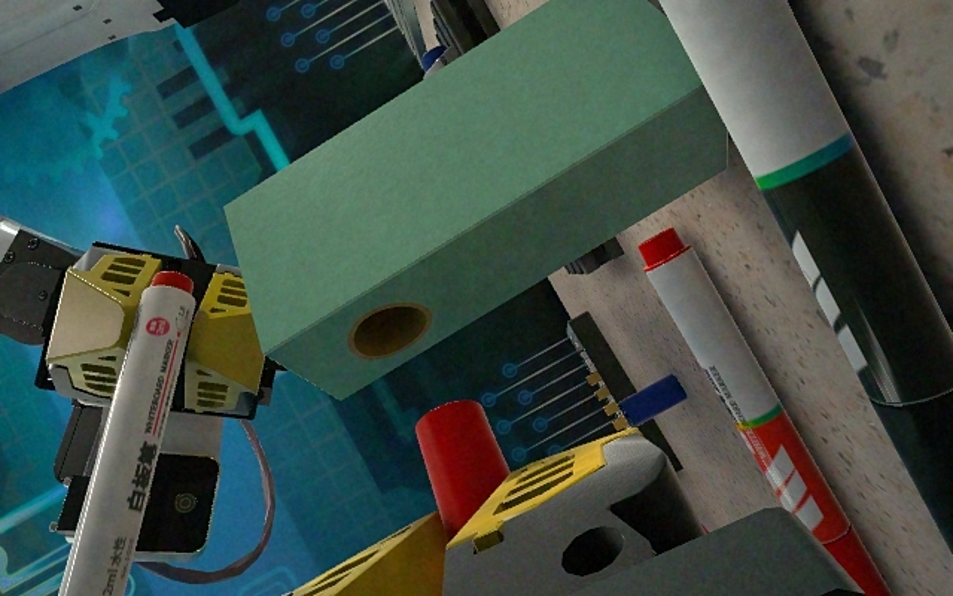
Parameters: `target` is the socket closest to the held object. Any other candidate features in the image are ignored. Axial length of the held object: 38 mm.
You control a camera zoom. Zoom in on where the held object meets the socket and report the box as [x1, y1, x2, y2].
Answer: [250, 230, 550, 530]
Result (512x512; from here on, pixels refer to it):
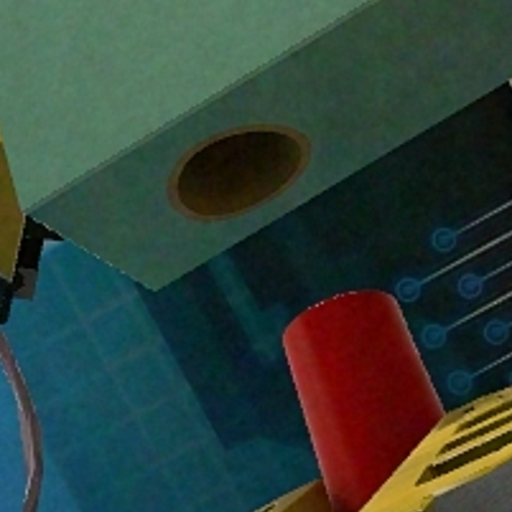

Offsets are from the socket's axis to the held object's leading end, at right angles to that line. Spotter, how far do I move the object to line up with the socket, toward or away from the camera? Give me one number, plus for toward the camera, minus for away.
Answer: +9.2 mm

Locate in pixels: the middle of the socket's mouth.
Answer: (239, 173)

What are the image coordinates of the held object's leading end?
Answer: (340, 322)

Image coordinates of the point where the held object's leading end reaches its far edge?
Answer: (349, 345)

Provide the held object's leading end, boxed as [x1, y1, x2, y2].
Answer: [282, 289, 396, 353]

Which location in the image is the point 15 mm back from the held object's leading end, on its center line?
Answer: (378, 430)

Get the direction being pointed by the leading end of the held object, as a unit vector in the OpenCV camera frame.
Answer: [-0.33, -0.75, 0.57]

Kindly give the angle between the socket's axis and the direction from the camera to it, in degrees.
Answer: 56 degrees

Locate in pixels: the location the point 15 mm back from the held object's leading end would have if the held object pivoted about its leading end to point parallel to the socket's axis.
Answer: (387, 426)

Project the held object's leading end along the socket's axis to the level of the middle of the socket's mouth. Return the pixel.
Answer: (283, 194)

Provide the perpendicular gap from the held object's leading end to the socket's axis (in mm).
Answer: 10.1 mm
